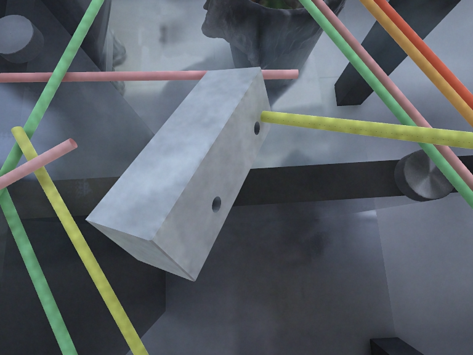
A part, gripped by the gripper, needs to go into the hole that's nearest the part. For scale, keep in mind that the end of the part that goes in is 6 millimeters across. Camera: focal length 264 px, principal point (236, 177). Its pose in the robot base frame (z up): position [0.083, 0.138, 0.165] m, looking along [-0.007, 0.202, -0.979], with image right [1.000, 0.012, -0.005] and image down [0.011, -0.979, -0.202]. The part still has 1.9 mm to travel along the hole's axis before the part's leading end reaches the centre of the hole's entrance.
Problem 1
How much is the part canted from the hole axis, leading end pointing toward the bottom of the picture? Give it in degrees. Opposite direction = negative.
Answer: -5

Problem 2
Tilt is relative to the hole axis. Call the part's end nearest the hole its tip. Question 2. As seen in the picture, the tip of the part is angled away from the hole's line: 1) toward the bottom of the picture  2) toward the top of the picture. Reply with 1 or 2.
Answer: 2

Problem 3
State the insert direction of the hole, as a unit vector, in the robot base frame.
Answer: [-0.88, 0.21, -0.43]

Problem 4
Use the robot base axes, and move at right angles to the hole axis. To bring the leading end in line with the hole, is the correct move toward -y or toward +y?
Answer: -y

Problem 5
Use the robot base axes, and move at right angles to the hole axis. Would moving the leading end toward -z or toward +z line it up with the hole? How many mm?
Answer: -z, 0.1 mm

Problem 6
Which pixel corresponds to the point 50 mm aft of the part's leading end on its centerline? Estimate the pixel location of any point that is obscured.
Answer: (363, 128)

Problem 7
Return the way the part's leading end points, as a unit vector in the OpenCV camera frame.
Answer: [-0.83, -0.22, 0.51]

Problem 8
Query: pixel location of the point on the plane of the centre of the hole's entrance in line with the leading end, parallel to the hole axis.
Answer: (259, 116)

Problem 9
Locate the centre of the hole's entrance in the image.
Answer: (257, 128)

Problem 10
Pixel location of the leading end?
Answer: (263, 116)

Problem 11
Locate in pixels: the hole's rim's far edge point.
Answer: (259, 128)

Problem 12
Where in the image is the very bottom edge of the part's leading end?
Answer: (262, 122)

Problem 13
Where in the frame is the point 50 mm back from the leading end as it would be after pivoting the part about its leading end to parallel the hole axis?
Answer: (366, 118)

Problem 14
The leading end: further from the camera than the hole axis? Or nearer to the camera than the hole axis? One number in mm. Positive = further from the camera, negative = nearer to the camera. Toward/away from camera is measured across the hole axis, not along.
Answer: 3.0

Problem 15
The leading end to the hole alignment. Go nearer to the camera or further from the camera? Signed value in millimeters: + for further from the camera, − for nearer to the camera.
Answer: -3.0

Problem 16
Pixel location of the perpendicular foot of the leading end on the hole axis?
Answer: (260, 128)

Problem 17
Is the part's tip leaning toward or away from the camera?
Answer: It's leaning away from the camera.

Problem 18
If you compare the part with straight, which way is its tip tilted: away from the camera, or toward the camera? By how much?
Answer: Away from the camera, 5 degrees

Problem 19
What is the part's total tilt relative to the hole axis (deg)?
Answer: 7°

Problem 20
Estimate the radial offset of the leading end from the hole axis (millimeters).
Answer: 7.0 mm
